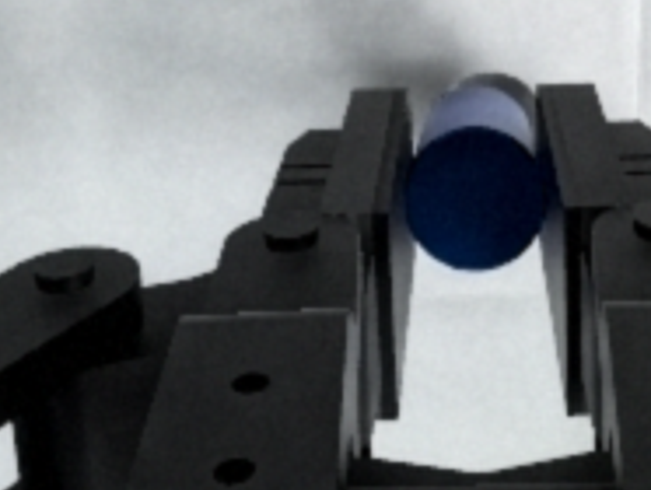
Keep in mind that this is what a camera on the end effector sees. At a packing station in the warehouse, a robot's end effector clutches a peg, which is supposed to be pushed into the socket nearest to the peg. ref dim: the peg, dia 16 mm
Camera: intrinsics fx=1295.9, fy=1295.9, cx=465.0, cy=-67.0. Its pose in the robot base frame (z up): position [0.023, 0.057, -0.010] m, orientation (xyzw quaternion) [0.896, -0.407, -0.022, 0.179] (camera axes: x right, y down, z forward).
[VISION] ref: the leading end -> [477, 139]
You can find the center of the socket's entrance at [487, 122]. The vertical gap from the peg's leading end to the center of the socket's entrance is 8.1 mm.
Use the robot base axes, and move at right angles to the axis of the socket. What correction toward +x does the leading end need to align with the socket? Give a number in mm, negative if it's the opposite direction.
1
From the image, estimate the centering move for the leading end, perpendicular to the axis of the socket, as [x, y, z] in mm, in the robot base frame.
[0.5, -3.0, 0.0]
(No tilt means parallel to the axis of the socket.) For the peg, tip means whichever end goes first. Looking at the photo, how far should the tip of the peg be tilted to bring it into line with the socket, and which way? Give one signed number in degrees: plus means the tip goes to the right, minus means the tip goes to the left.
-2°
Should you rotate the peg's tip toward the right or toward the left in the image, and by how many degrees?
Toward the left, 2°
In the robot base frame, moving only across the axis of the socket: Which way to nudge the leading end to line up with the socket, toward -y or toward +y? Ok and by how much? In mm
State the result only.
-y, 3 mm
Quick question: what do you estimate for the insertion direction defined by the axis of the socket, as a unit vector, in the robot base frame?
[0.00, 0.00, -1.00]
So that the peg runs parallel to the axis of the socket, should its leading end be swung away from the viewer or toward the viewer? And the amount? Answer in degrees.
Toward, 22°
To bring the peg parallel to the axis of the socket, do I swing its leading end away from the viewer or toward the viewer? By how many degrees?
Toward, 22°
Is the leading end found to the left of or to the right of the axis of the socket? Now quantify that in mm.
Left, 2 mm
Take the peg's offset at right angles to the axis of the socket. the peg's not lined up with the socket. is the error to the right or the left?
to the left
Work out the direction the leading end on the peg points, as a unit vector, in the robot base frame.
[-0.19, -0.33, -0.92]
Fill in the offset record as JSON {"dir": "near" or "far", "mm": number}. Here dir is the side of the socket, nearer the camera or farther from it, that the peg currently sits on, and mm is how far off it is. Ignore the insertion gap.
{"dir": "near", "mm": 2}
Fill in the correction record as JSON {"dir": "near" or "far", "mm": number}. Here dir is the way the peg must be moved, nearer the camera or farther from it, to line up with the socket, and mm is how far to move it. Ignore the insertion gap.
{"dir": "far", "mm": 2}
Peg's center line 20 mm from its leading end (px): [476, 160]
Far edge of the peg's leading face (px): [489, 192]
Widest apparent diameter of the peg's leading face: 109 px
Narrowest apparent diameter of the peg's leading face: 107 px
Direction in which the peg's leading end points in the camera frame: [0.01, 0.03, 1.00]
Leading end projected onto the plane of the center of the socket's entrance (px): [471, 114]
